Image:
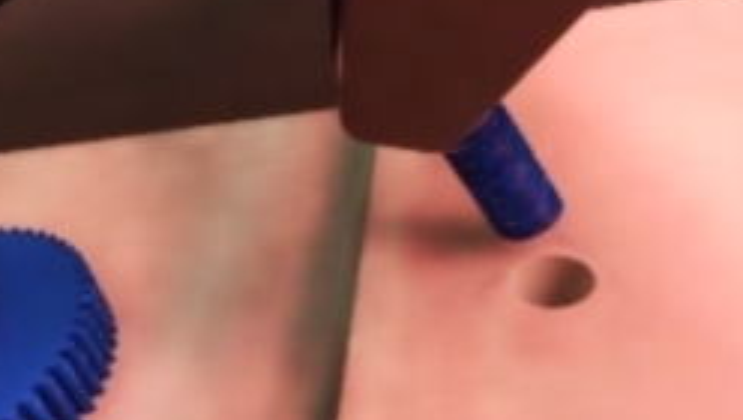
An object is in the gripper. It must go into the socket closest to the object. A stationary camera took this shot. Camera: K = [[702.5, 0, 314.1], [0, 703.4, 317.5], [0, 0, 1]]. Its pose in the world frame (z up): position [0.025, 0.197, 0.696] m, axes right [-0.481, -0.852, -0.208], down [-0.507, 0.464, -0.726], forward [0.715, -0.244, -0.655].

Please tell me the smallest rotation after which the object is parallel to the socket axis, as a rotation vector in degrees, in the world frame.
[22, -13, 0]
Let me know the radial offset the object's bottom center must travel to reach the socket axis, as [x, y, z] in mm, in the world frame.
[-6.8, 3.0, 0.0]
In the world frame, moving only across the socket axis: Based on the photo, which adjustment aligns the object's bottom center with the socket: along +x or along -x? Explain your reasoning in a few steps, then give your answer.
Move right ≈ 2.4 mm, along [-0.68, -0.73, 0.00]
Move to the far side ≈ -7.0 mm, along [0.73, -0.68, 0.00]
x: 2.4 × -0.68 + -7.0 × 0.73 = -6.7 mm
Answer: -x
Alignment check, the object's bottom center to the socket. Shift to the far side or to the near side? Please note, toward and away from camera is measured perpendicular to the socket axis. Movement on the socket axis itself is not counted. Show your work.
Bottom at (529, 217), socket at (551, 279)
Gap along the axis ≈ 3.6 mm
Pushed straight in, it lands at (530, 242)
Its miss has a component of 38.0 px to the far side
Scale that way ≈ 5.45 px/mm
Offset = 38.0 / 5.45 = 7.0 mm
Answer: near side
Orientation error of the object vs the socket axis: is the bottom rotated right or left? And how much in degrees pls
24° right
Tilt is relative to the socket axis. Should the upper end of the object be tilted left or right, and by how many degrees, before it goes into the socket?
Right, 24 degrees
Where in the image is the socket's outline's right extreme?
(594, 279)
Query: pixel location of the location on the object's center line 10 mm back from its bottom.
(489, 156)
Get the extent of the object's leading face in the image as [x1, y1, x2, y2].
[497, 192, 563, 244]
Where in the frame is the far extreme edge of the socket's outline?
(551, 254)
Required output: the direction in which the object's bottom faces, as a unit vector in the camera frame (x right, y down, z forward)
[0.60, 0.60, 0.53]
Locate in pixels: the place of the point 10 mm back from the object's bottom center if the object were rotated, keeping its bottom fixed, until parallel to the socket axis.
(529, 141)
